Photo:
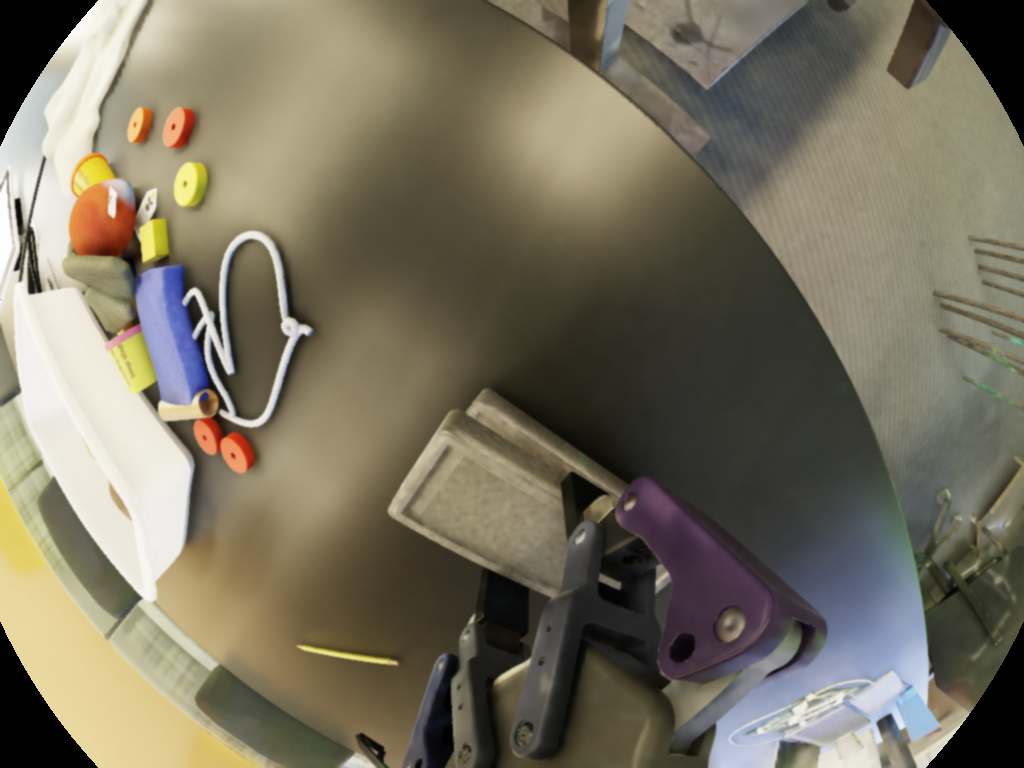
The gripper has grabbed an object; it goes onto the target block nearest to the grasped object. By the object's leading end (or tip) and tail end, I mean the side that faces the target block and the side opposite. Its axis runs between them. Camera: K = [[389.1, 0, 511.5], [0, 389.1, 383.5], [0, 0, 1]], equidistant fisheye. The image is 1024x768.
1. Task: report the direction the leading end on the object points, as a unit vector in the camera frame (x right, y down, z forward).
[0.02, -0.32, 0.95]
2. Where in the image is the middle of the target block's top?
(549, 498)
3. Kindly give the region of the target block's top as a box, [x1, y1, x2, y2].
[429, 398, 663, 572]
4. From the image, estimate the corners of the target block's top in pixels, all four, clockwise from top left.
(475, 398), (663, 525), (606, 572), (429, 463)
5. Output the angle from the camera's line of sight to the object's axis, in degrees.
38 degrees
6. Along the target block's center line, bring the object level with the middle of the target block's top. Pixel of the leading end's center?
(548, 483)
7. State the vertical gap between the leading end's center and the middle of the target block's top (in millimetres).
25 mm
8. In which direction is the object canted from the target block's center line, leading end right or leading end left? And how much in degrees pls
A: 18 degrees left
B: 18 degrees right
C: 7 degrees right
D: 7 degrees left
D
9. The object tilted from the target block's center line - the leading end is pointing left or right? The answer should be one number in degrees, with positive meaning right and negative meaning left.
-7
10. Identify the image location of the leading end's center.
(543, 513)
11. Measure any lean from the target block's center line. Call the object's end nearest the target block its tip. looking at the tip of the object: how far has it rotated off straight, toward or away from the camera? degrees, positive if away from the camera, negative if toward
+2°
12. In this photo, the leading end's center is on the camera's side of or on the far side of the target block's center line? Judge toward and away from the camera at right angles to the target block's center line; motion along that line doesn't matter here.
camera's side
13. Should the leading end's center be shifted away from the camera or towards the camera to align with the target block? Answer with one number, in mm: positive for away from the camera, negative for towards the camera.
10
